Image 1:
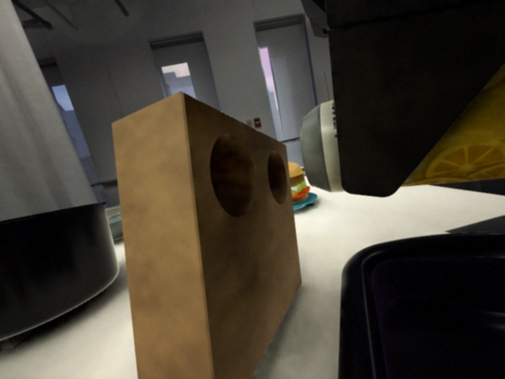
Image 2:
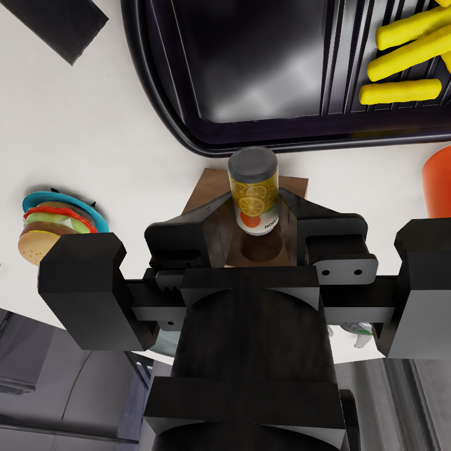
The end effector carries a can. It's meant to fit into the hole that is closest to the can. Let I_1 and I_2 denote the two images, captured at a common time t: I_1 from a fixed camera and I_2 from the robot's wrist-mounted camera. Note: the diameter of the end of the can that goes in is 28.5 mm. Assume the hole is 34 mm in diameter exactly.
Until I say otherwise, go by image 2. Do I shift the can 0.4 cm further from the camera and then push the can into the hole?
Yes. It's already straight, so go ahead.
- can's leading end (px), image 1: (308, 152)
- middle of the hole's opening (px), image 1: (237, 175)
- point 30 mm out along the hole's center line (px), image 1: (311, 163)
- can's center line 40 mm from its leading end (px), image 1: (470, 123)
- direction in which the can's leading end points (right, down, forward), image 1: [-0.89, 0.10, 0.45]
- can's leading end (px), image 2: (258, 222)
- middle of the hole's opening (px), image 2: (260, 243)
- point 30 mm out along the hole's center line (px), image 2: (258, 217)
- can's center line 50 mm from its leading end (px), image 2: (252, 165)
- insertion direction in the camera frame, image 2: [0.13, 0.63, 0.77]
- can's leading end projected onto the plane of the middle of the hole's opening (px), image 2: (260, 247)
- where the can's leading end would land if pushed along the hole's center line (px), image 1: (235, 166)
